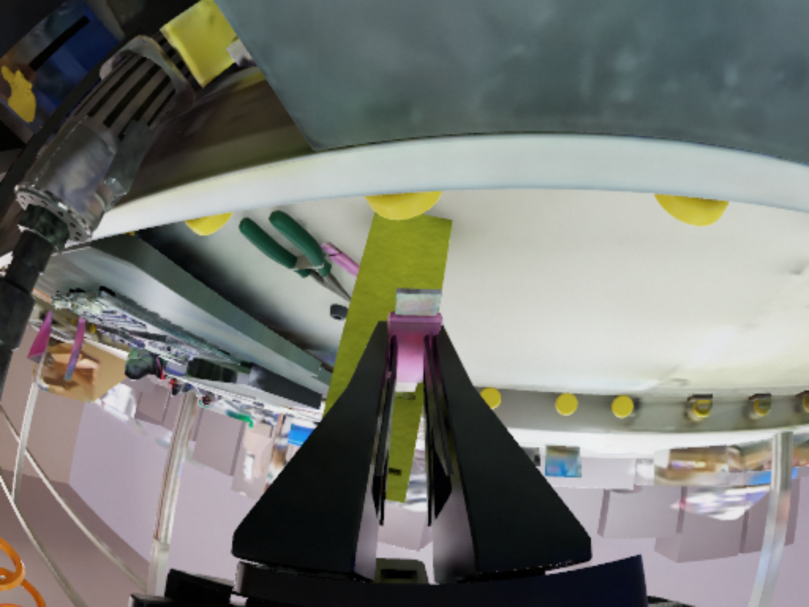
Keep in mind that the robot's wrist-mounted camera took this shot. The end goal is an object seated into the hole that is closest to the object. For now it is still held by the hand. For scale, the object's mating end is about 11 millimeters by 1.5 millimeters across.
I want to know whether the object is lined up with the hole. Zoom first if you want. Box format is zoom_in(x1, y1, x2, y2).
zoom_in(350, 300, 510, 460)
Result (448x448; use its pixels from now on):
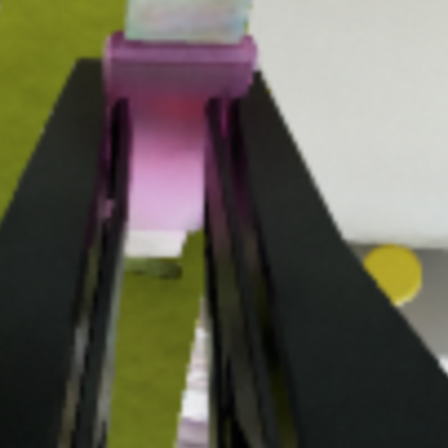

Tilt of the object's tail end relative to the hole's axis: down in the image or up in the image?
up

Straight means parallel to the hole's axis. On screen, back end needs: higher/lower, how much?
Lower, 3°

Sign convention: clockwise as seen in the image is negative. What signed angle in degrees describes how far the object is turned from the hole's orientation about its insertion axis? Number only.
9

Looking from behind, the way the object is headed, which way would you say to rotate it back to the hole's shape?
Clockwise.

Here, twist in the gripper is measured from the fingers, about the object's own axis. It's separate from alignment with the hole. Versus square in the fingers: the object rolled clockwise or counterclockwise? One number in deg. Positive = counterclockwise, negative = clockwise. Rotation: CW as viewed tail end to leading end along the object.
1

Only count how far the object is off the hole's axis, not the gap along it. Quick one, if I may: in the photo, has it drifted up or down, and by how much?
Up, 2.0 mm

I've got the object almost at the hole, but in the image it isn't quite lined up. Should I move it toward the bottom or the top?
bottom

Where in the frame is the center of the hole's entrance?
(147, 266)

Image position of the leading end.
(149, 251)

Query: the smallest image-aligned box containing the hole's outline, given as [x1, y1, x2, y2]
[111, 250, 183, 281]

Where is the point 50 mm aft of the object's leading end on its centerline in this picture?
(161, 171)

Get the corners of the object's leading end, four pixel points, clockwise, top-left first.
(118, 246), (179, 248), (179, 256), (118, 255)

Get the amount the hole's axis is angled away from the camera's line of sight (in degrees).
9°

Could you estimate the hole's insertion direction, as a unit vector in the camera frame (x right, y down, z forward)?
[-0.05, 0.38, 0.92]

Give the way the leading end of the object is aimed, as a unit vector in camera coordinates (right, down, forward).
[-0.04, 0.44, 0.90]

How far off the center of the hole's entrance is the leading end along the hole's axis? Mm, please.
Hard to tell when looking along the axis: roughly 0 to 21 mm. A look from the side would settle it.

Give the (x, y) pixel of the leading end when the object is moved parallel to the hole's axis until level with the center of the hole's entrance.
(148, 255)
